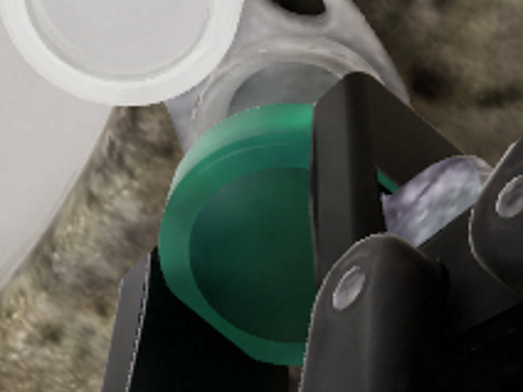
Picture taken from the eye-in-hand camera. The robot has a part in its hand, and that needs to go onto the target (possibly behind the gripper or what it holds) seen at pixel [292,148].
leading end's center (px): (294, 215)
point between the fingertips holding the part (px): (292, 215)
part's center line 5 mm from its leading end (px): (291, 237)
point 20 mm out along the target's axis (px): (282, 232)
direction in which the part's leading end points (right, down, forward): [0.09, -0.32, 0.94]
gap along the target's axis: 12.2 mm
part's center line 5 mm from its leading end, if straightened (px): (292, 237)
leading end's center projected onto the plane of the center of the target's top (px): (299, 166)

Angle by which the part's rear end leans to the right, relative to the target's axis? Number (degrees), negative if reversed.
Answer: 0

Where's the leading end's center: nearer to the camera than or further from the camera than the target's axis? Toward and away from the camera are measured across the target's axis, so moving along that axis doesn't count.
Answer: further

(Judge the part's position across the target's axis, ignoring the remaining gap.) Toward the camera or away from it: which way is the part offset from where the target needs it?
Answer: Away

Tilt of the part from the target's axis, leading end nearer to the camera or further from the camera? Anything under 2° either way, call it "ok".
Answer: ok

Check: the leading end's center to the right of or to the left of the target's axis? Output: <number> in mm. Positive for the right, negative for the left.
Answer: 1.2

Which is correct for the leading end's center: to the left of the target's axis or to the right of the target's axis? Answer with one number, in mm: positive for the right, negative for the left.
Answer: 1.2
